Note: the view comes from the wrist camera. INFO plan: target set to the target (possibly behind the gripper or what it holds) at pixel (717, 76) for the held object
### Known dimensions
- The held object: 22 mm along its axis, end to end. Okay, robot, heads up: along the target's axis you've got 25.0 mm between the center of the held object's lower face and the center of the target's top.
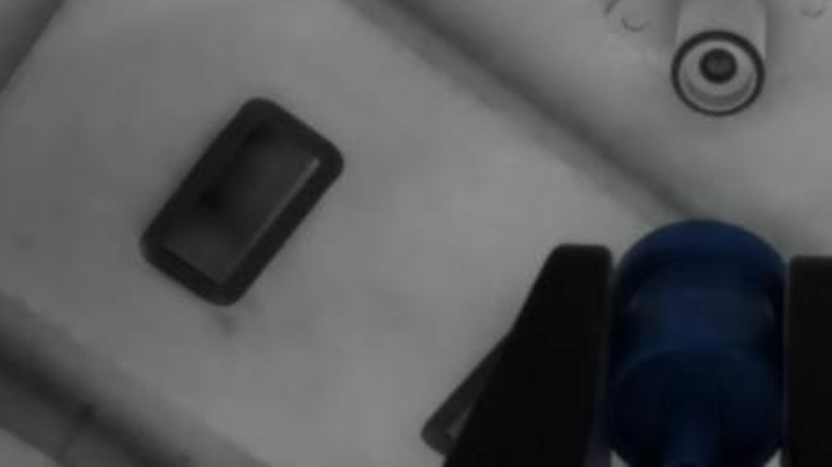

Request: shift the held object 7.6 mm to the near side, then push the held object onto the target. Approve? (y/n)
Yes. It's already straight, so go ahead.
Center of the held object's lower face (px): [702, 297]
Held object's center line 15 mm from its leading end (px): [694, 415]
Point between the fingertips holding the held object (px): [691, 278]
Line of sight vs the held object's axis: 32 deg
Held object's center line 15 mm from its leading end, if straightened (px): [693, 412]
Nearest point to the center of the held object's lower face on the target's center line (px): [705, 210]
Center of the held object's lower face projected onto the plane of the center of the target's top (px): [715, 152]
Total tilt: 1 deg
